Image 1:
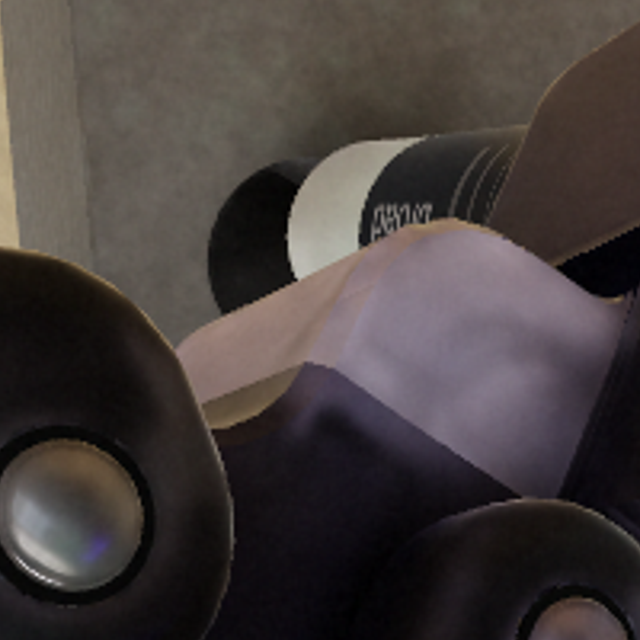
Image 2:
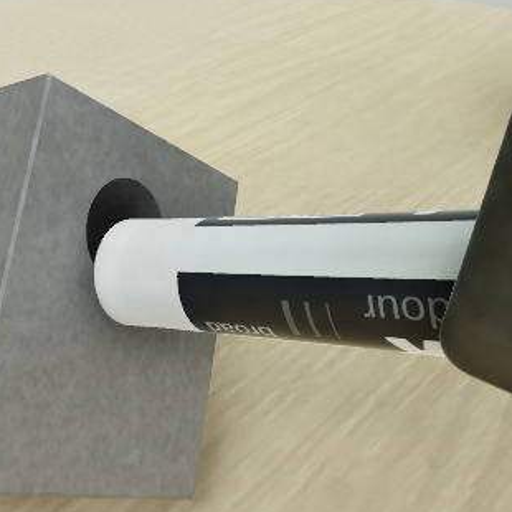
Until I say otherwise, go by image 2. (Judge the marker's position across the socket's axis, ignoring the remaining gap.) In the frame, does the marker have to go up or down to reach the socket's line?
It has to go up in the frame.
